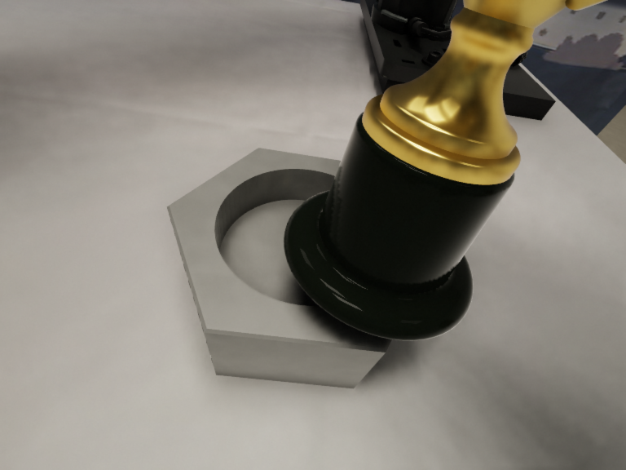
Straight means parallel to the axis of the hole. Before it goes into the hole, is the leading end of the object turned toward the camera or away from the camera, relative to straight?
toward

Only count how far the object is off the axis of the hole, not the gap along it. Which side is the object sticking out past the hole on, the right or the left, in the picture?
right

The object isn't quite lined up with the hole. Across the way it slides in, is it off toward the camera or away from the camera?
toward

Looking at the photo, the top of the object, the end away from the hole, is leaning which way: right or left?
right
